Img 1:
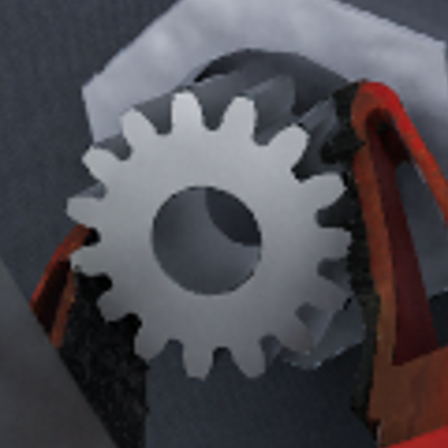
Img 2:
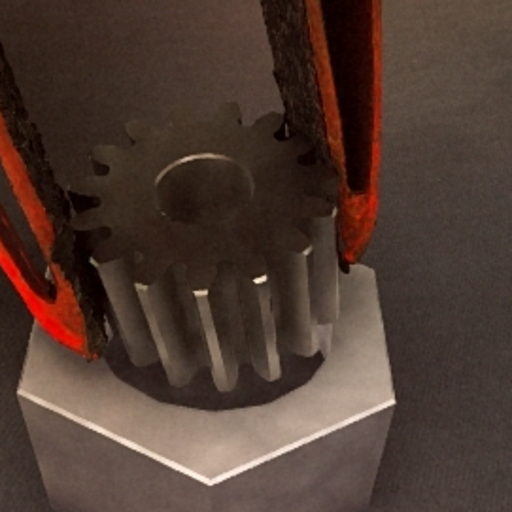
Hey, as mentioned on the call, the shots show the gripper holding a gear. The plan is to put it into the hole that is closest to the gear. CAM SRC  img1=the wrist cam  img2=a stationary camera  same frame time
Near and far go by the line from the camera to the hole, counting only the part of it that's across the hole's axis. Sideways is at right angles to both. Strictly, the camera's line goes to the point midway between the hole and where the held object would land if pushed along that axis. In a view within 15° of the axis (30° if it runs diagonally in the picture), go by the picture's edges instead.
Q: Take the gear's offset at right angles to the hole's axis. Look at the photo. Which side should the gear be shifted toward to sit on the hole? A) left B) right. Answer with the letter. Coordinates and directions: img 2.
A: A
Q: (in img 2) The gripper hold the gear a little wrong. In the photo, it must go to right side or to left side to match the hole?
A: Left side
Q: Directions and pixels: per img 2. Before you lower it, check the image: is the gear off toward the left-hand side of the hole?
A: No
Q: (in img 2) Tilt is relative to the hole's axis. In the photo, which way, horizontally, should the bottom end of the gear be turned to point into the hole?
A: Left
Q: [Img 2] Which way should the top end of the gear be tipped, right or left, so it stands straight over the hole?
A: It should be tipped right.
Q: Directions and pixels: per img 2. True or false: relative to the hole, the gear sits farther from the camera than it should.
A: True
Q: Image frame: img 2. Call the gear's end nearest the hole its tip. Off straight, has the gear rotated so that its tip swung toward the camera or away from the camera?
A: Away from the camera
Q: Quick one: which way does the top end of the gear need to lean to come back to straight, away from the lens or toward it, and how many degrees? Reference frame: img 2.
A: Away from the lens, 8.3°
